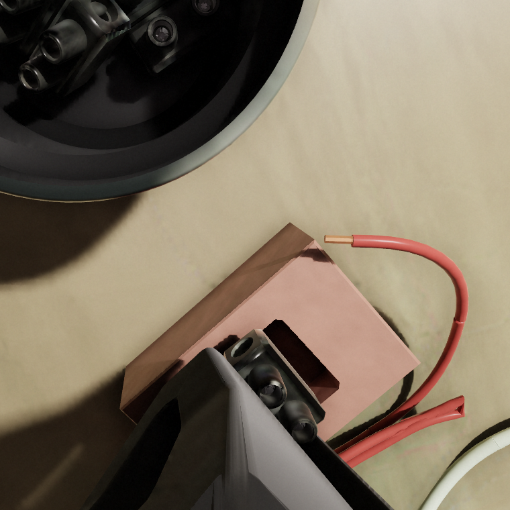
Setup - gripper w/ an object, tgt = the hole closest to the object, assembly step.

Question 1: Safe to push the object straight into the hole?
Not yet. Turn the object 3.6° anticlockwise, as seen from its tail end. Move the object 6.1 mm to the right and 4.7 mm away from the viewer. Then slide it straight in.
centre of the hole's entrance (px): x=255, y=398
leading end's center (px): x=228, y=403
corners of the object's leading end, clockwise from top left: x=139, y=413, x=257, y=323, x=315, y=394, x=201, y=479
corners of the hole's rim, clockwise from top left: x=167, y=412, x=278, y=316, x=342, y=385, x=234, y=476
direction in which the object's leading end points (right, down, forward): [-0.08, -0.22, 0.97]
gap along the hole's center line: 6.9 mm
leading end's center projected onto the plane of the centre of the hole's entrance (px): x=224, y=388
